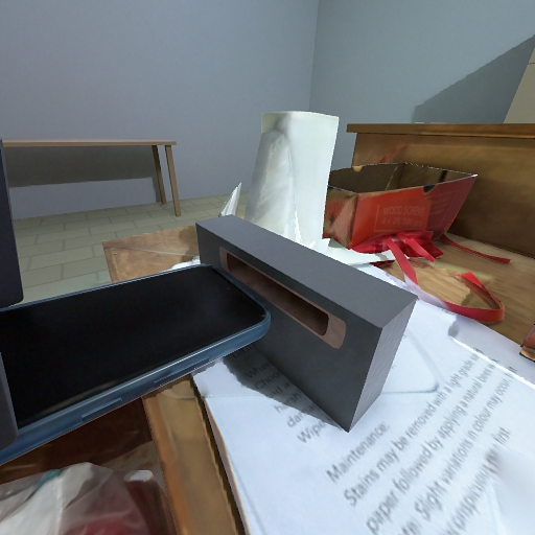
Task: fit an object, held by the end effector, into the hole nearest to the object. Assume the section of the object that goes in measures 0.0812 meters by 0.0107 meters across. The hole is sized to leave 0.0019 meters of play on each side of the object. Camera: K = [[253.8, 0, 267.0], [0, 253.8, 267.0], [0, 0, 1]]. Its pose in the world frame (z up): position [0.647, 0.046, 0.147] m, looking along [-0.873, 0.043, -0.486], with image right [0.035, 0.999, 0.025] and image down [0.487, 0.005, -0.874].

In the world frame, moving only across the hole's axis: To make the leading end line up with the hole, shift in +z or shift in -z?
+z

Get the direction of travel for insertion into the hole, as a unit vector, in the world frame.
[-0.63, 0.78, 0.00]

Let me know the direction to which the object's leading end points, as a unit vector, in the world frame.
[-0.60, 0.79, -0.08]

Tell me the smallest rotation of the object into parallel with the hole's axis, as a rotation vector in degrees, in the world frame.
[4, 3, 2]

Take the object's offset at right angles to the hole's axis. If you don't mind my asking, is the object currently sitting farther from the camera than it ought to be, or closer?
farther

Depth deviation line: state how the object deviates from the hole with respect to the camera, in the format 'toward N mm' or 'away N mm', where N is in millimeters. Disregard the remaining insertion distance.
away 26.8 mm

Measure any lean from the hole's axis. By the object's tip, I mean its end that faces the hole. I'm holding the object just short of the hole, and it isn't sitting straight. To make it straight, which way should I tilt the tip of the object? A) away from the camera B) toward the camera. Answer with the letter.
B

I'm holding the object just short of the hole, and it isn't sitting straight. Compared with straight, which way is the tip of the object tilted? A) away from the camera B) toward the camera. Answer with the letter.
A

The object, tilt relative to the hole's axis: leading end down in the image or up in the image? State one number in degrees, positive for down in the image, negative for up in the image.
5

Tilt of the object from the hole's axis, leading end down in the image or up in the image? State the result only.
down
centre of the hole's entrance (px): (267, 288)
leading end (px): (239, 290)
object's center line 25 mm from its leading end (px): (204, 301)
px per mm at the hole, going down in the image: 1.7
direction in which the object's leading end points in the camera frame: [0.77, -0.22, 0.60]
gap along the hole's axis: 3.0 mm
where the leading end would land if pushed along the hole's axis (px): (243, 288)
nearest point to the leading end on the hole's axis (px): (263, 289)
